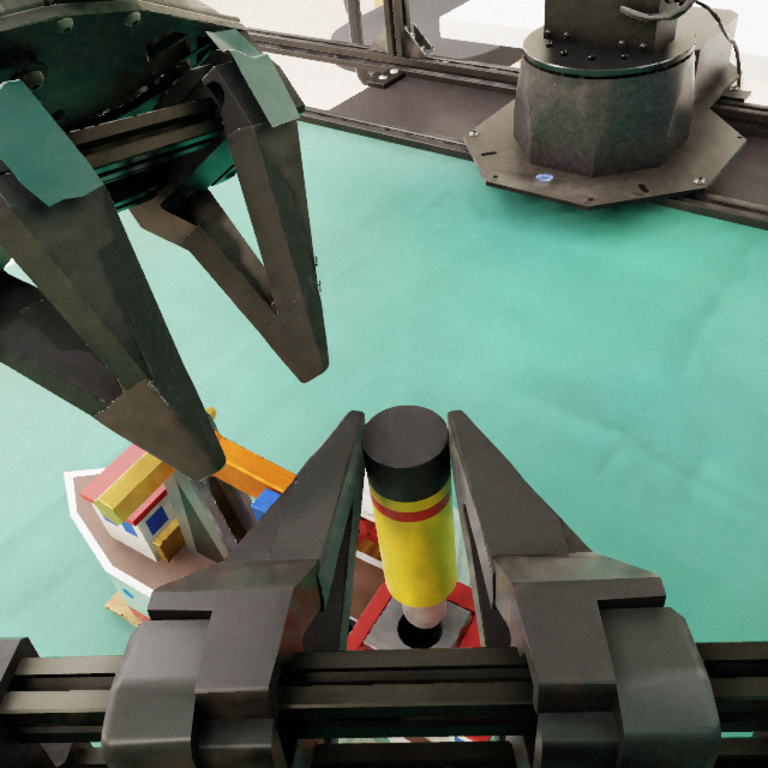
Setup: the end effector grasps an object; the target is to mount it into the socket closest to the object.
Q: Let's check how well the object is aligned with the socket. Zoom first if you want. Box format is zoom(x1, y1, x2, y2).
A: zoom(340, 510, 510, 680)
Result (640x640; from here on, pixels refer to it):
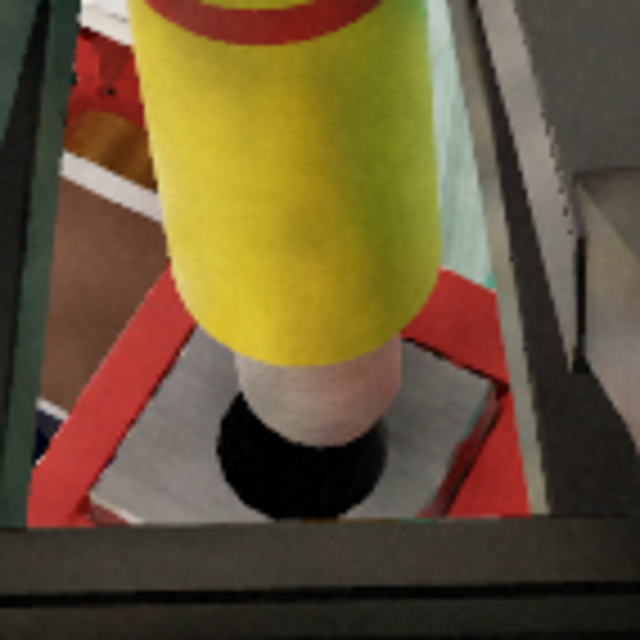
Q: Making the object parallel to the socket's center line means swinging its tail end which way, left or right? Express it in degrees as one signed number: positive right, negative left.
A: 0
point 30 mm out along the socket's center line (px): (275, 249)
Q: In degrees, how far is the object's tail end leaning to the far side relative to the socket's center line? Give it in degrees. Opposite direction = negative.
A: 1
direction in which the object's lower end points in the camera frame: [0.10, 0.74, 0.66]
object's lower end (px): (321, 385)
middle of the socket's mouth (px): (302, 443)
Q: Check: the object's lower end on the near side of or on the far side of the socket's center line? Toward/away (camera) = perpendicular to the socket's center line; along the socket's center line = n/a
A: far side
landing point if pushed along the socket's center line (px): (323, 397)
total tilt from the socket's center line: 1 degree
